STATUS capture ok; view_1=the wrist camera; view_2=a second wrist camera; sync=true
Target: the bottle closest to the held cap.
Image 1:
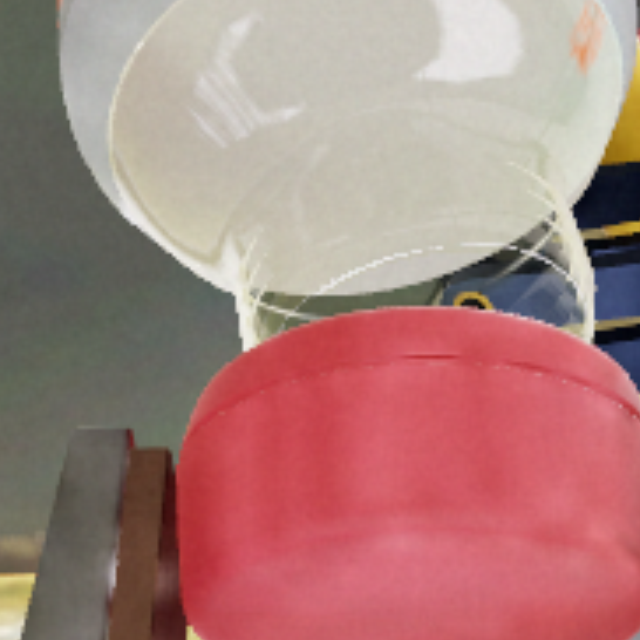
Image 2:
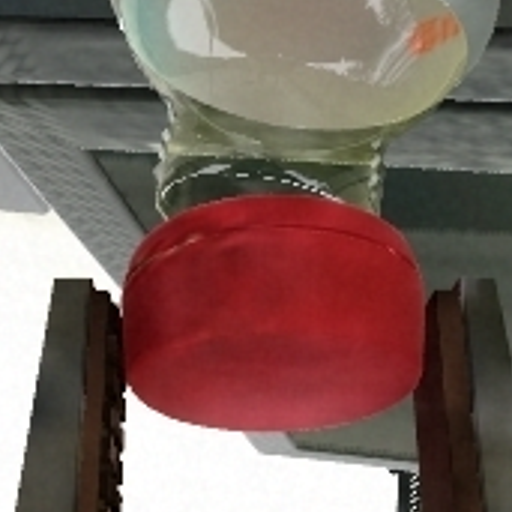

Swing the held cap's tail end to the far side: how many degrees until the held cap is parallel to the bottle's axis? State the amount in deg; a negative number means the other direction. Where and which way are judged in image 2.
7.4

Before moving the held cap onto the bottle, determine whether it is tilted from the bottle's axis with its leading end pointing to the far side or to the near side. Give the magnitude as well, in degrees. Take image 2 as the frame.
7.4° to the far side

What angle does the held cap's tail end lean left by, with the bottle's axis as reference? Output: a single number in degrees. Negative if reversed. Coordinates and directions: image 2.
-9.3

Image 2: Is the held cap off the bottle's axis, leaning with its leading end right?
No

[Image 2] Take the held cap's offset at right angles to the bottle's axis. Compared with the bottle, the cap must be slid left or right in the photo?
Left
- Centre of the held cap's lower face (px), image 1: (417, 414)
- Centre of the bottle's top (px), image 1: (429, 356)
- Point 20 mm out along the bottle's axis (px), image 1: (480, 560)
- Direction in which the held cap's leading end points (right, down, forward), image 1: [-0.03, -0.80, 0.60]
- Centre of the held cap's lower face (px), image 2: (272, 261)
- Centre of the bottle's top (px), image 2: (262, 221)
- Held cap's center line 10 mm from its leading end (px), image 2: (273, 330)
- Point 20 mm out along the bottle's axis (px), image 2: (238, 363)
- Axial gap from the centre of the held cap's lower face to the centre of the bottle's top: 5.6 mm
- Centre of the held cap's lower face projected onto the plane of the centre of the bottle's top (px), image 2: (278, 223)
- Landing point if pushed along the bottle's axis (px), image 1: (405, 361)
